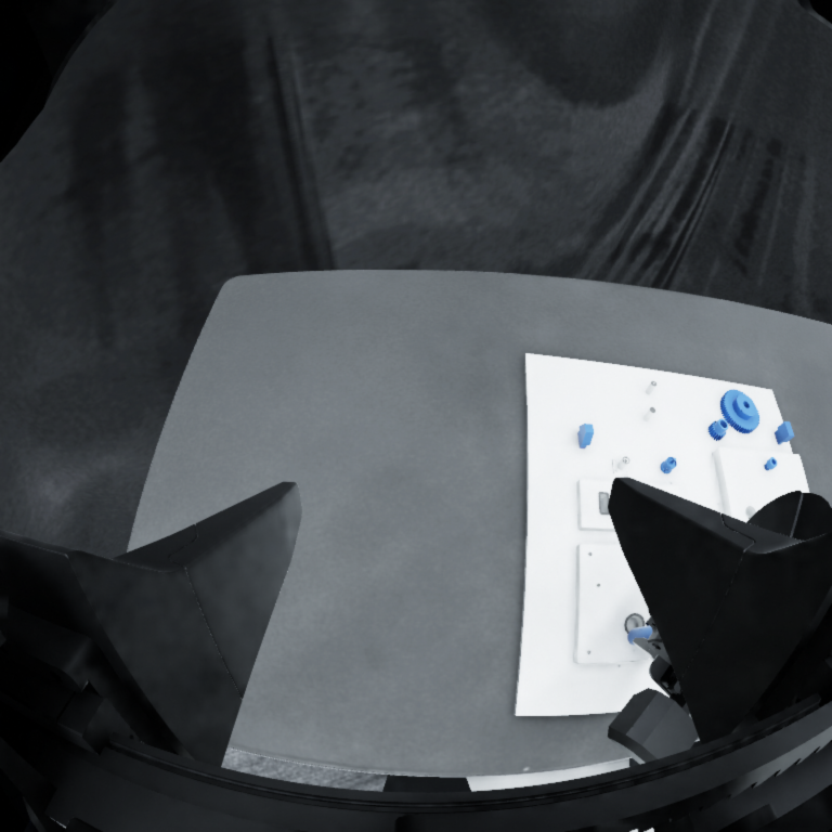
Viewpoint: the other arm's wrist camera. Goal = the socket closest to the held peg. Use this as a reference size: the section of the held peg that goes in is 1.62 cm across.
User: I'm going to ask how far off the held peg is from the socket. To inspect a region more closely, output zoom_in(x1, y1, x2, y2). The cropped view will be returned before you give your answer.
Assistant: zoom_in(570, 580, 680, 690)
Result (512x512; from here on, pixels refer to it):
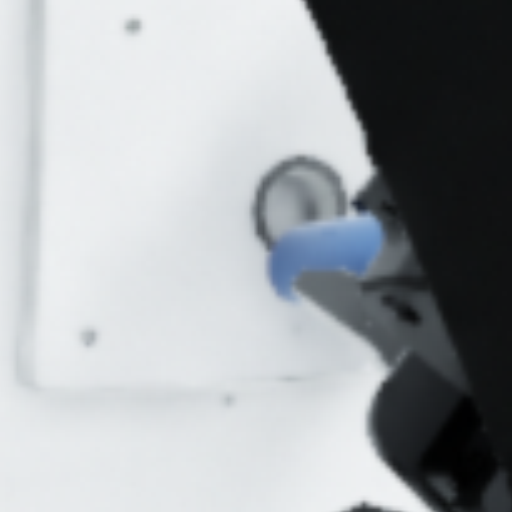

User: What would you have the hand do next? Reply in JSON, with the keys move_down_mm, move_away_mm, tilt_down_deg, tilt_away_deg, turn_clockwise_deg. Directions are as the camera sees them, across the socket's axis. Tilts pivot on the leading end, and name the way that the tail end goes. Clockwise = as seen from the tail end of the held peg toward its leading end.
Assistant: {"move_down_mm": -11.1, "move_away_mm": 2.0, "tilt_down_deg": -1, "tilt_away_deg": 1, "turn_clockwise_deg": 0}

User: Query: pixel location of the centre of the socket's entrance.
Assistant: (301, 209)

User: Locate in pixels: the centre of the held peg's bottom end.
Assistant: (302, 265)

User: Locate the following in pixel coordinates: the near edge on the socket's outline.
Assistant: (264, 216)

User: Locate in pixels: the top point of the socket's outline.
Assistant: (296, 168)

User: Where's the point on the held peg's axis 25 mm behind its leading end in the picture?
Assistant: (362, 256)

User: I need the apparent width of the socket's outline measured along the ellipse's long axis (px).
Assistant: 84 px

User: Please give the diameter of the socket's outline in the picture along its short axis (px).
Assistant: 73 px

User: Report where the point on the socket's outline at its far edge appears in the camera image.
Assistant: (338, 202)

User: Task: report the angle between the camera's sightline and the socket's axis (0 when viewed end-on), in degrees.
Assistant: 27 deg

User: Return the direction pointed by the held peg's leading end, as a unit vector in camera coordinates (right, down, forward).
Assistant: [0.03, 0.52, 0.85]

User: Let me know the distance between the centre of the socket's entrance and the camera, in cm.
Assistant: 41.1 cm

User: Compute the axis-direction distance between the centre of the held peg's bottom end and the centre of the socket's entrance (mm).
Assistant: 1.6 mm

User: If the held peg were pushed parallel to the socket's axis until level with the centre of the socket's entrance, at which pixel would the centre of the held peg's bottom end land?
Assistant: (298, 266)

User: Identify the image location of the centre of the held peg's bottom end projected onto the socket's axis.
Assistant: (305, 208)

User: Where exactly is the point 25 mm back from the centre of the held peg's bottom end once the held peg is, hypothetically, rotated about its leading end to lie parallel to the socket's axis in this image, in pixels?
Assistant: (363, 254)
